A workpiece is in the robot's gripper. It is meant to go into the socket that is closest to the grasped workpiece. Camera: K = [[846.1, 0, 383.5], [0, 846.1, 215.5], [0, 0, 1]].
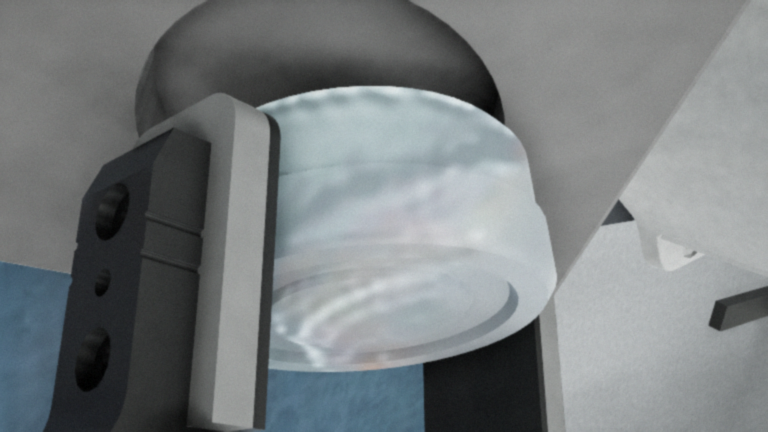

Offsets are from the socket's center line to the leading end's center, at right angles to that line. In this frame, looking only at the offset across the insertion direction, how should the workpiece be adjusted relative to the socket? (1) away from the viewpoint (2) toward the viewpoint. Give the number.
1
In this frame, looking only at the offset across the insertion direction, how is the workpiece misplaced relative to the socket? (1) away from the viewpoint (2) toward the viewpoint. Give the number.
2
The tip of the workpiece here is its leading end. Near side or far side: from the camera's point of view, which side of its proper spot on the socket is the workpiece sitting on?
Near side
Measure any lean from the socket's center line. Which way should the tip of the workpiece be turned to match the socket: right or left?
Right
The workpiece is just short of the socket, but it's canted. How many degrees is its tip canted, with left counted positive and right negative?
+8°
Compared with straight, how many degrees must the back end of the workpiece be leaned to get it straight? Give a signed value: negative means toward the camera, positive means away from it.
-17°
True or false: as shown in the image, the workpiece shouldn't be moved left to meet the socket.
False
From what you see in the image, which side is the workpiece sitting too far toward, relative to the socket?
The right
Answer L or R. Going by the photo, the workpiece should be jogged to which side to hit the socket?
L
